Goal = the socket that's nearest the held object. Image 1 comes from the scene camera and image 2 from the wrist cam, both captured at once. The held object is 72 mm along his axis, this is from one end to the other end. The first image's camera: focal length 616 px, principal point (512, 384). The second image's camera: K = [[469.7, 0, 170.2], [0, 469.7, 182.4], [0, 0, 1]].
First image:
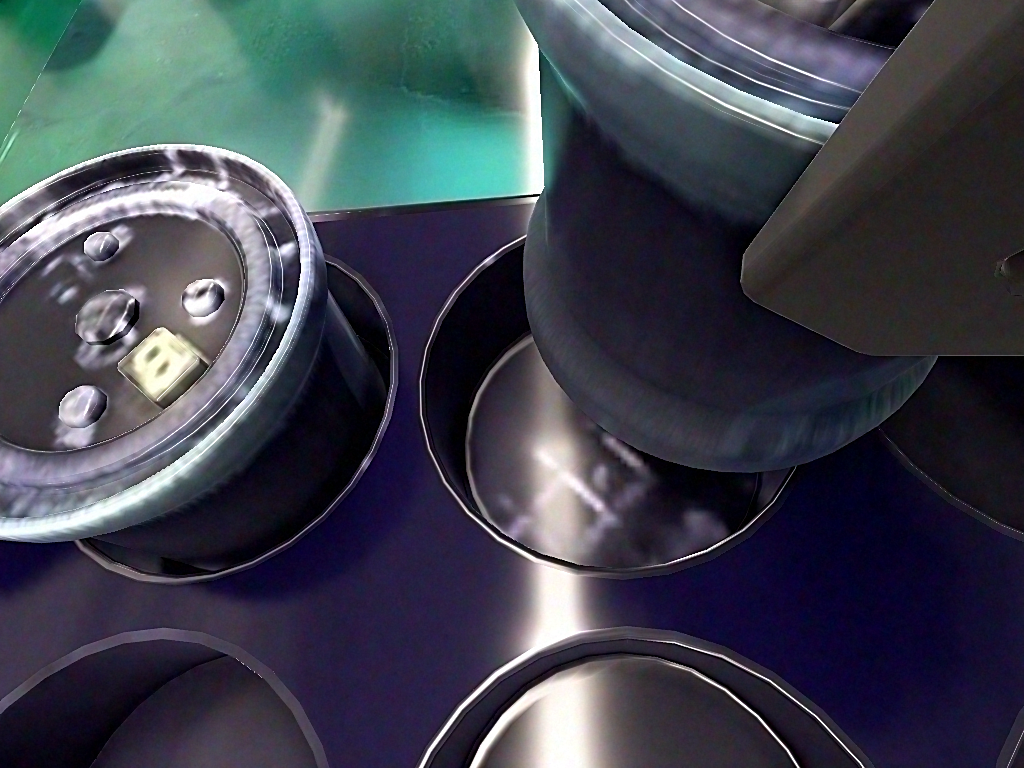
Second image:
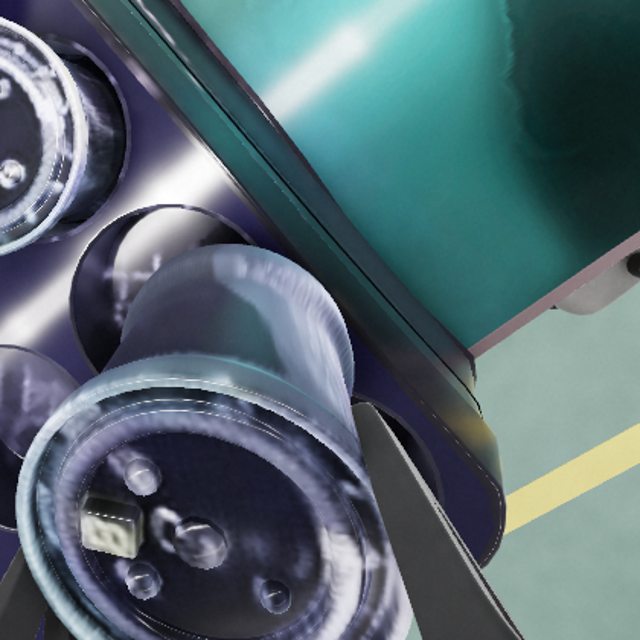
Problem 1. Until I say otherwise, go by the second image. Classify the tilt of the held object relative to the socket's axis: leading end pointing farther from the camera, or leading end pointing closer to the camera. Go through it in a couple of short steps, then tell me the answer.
If it were straight, the held object would be seen about 24° from end-on
It's seen about 31° from end-on
Its rear end leans 31 - 24 = 7° farther from the camera, so its leading end points closer to the camera
=> Closer
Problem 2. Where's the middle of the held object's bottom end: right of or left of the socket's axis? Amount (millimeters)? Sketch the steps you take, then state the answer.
Leading end at (234, 345), socket at (170, 310)
Gap along the axis ≈ 7.5 mm
Pushed straight in, it lands at (235, 336)
Its miss has a component of 70.6 px right
Scale that way ≈ 2.94 px/mm
Offset = 70.6 / 2.94 = 24.0 mm
=> 24.0 mm right
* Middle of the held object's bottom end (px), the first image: (714, 289)
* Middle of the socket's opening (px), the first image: (606, 372)
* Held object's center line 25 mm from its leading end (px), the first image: (756, 202)
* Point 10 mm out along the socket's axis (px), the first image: (607, 345)
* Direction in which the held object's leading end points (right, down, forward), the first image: [0.05, 0.37, 0.93]
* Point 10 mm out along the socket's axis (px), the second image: (163, 321)
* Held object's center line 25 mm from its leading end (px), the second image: (225, 393)
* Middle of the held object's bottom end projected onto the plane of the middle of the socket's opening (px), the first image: (708, 311)
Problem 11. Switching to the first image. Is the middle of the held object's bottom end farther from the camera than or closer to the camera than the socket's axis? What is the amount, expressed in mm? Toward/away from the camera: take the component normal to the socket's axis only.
16.9 mm farther
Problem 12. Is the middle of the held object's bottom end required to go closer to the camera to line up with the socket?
Yes
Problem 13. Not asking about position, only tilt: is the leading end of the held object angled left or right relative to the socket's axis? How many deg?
5° left
